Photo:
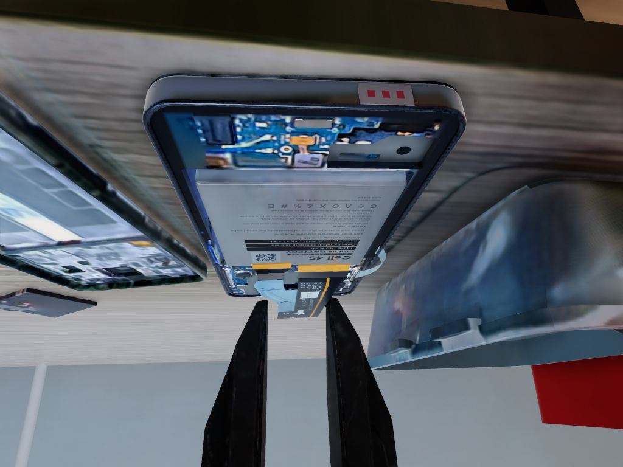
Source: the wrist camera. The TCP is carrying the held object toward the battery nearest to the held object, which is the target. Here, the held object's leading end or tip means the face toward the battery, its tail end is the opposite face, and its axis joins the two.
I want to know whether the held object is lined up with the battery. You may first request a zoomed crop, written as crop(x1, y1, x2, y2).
crop(130, 50, 480, 400)
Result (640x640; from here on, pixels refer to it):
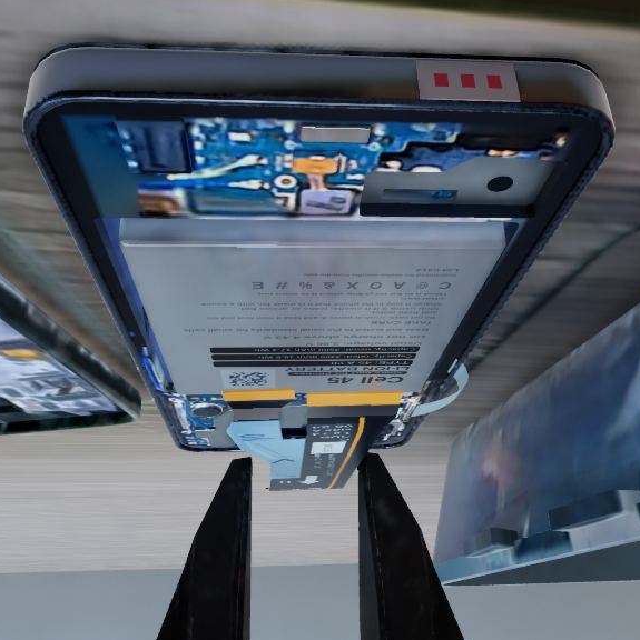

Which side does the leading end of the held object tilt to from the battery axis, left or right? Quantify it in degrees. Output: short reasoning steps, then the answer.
Leading end at (313, 454)
10 mm back along its center line: (315, 507)
If it were straight, that would be at (315, 506)
The difference has a component of 0.2 px right
At about 5.33 px/mm, that's 0.2 / 5.33 = 0.0 mm
Its tail end leans asin(0.0 / 10) = 0° that way
Answer: 0 deg

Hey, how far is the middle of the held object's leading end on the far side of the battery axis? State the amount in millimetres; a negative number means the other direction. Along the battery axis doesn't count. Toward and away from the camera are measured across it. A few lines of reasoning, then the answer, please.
Leading end at (313, 454), battery at (307, 336)
Gap along the axis ≈ 22.1 mm
Pushed straight on, it lands at (310, 349)
Its miss has a component of 13.0 px to the far side
Scale that way ≈ 1.96 px/mm
Offset = 13.0 / 1.96 = 6.6 mm
Answer: 6.6

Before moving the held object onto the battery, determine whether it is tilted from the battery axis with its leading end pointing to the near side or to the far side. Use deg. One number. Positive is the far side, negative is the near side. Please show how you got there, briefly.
If it were straight, the held object would be seen about 76° from end-on
It's seen about 79° from end-on
Its tail end leans 79 - 76 = 3° to the far side, so its leading end points to the near side
Answer: -3
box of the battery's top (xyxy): [113, 242, 509, 395]
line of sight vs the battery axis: 66 deg
